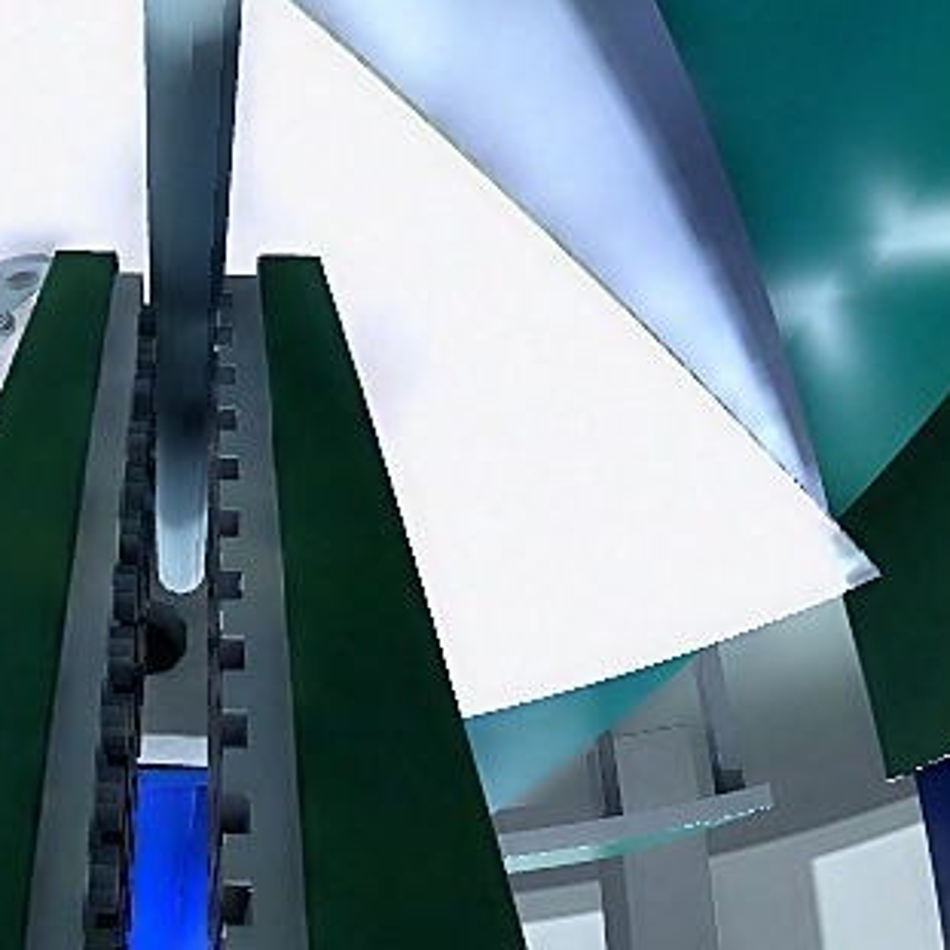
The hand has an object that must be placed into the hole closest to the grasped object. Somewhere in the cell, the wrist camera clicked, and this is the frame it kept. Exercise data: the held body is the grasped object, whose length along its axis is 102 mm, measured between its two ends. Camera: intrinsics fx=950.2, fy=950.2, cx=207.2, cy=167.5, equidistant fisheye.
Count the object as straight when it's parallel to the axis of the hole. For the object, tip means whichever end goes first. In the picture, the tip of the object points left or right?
right
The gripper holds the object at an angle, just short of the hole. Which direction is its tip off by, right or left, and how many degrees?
Right, 7 degrees
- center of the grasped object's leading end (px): [181, 575]
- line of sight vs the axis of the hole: 18 deg
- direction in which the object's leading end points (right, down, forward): [-0.03, 0.72, 0.69]
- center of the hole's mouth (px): [145, 635]
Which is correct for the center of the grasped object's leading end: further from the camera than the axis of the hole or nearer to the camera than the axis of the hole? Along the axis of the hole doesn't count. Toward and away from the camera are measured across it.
further
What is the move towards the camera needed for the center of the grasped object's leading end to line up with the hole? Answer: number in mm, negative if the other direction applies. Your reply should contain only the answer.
4.2
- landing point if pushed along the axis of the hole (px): [166, 612]
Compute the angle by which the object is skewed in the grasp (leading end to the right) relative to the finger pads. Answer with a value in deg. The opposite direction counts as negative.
0
